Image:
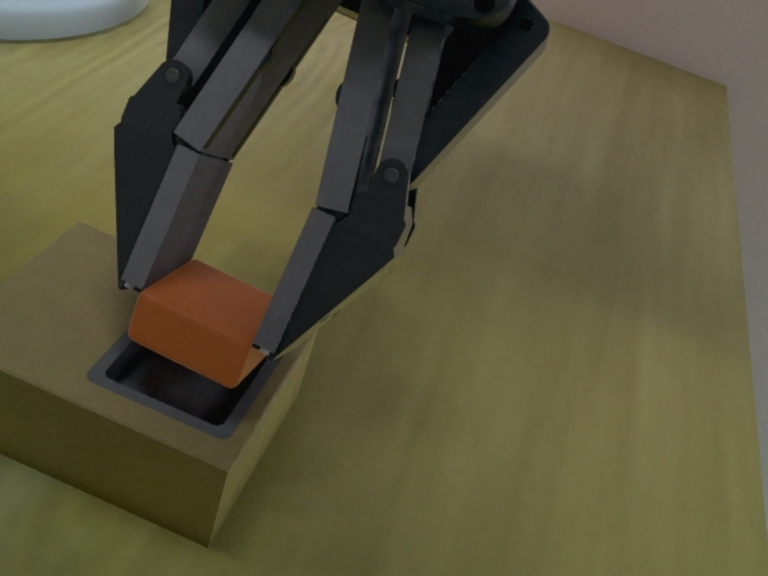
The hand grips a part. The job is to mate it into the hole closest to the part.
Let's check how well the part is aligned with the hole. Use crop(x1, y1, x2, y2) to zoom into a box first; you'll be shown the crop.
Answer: crop(70, 180, 410, 520)
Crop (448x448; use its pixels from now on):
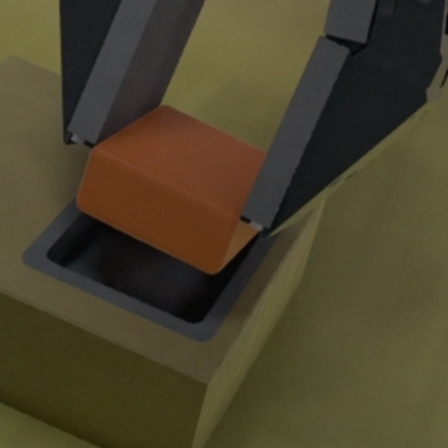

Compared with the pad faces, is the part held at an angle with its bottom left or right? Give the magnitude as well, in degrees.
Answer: 0°

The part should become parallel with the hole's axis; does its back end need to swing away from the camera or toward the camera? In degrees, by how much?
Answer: toward, 13°

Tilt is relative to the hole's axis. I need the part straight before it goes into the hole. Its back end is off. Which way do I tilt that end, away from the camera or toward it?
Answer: Toward the camera.

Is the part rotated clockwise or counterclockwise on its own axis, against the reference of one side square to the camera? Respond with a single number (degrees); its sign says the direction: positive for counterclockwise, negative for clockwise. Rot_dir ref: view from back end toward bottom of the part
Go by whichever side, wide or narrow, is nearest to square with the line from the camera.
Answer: -17

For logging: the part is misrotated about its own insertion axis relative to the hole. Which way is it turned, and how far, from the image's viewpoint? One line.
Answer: clockwise 2 degrees

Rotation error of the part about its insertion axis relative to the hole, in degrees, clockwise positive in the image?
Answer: +2

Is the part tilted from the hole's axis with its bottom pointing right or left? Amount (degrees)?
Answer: left, 6°

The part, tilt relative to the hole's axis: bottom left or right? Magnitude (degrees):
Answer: left, 6°

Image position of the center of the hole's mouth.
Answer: (159, 240)

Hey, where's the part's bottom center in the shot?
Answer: (176, 215)

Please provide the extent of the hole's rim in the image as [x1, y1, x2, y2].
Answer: [41, 163, 266, 327]

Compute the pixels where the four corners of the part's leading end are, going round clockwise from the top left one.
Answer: (70, 209), (144, 157), (272, 220), (213, 280)

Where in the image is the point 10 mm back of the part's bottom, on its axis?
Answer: (191, 173)

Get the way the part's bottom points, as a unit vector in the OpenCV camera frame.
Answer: [-0.36, 0.85, 0.38]

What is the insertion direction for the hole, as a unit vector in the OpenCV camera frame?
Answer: [-0.27, 0.76, 0.59]

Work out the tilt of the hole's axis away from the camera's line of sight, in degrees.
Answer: 46°

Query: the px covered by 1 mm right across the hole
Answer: 5.0

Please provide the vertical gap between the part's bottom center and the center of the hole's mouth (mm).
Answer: 7.4 mm

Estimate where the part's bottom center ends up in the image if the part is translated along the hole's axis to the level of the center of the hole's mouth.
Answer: (171, 241)

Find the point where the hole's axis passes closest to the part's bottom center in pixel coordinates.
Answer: (165, 214)
